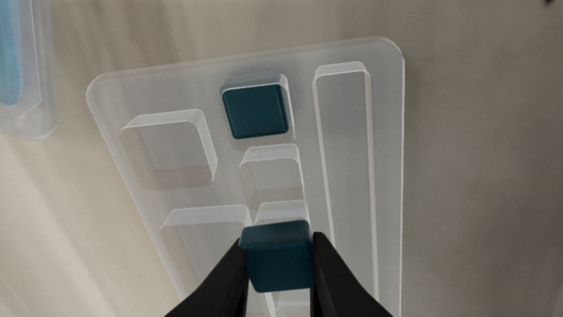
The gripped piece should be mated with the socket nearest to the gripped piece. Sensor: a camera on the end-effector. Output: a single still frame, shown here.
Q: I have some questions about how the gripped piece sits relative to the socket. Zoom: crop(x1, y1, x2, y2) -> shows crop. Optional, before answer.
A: crop(170, 130, 350, 310)
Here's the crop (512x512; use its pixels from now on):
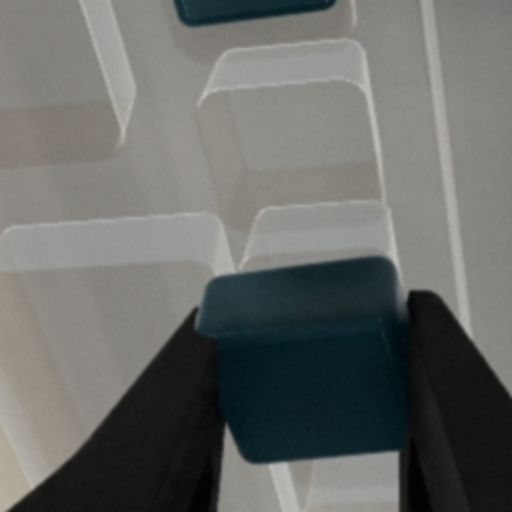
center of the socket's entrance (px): (292, 160)
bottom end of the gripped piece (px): (318, 326)
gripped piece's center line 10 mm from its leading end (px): (312, 400)
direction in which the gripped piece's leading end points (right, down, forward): [0.06, -0.54, 0.84]
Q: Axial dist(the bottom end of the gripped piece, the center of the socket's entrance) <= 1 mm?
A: no
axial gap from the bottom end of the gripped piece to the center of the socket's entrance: 29 mm
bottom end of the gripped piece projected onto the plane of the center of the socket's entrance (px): (335, 164)
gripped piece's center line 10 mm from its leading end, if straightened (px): (310, 401)
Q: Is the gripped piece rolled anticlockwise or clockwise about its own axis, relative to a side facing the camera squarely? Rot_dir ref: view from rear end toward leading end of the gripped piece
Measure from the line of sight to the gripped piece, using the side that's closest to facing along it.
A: anticlockwise
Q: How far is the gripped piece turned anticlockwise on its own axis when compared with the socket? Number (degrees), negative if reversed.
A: 4
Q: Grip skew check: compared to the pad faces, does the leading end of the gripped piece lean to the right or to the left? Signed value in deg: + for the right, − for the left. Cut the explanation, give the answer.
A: 2
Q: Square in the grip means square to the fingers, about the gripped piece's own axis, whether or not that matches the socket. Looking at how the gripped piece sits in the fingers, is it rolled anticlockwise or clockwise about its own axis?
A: anticlockwise
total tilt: 1°
